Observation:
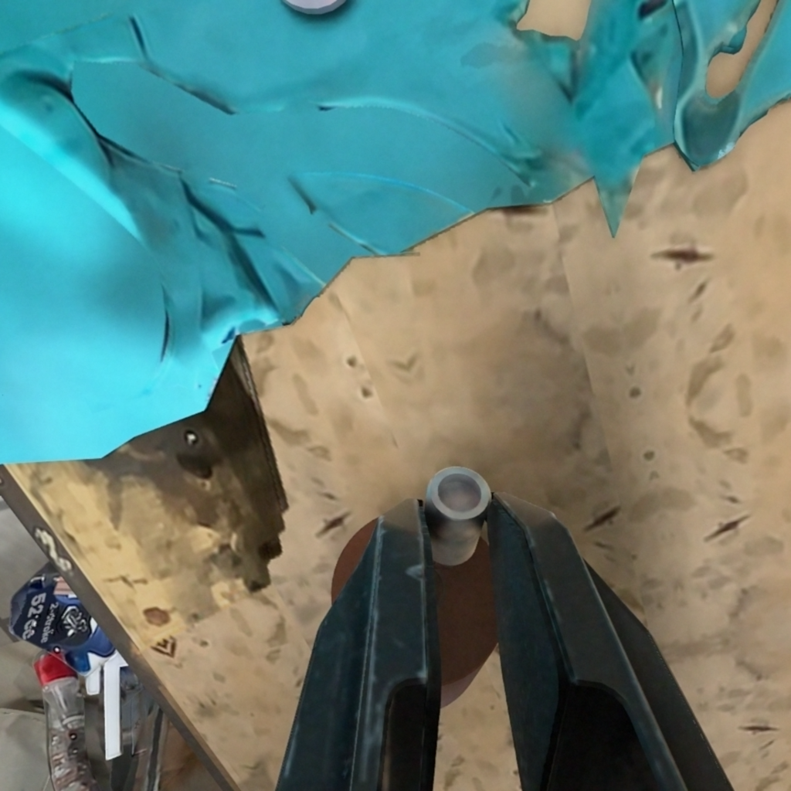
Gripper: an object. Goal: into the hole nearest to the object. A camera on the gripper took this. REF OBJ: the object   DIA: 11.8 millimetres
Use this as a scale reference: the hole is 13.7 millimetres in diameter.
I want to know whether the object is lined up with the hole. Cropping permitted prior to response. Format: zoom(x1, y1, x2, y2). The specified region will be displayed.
zoom(300, 450, 540, 690)
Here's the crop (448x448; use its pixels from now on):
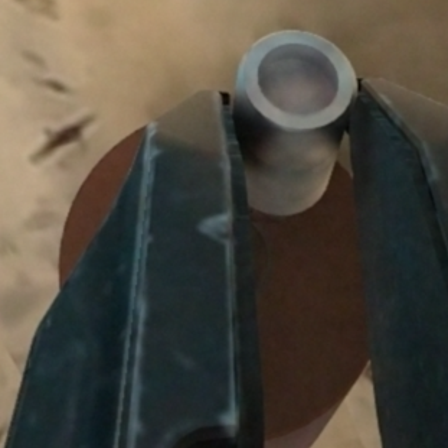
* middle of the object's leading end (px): [264, 220]
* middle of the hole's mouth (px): [223, 256]
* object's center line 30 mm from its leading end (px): [292, 103]
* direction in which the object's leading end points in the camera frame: [-0.03, 0.66, 0.75]
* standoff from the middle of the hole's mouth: 26.8 mm
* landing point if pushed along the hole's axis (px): [245, 290]
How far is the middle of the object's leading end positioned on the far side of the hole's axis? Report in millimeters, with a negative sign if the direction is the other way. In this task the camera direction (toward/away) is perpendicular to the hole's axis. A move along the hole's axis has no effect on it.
-4.0
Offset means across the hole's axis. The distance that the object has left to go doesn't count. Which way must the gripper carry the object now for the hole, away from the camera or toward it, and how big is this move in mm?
Away from the camera, 4.0 mm.
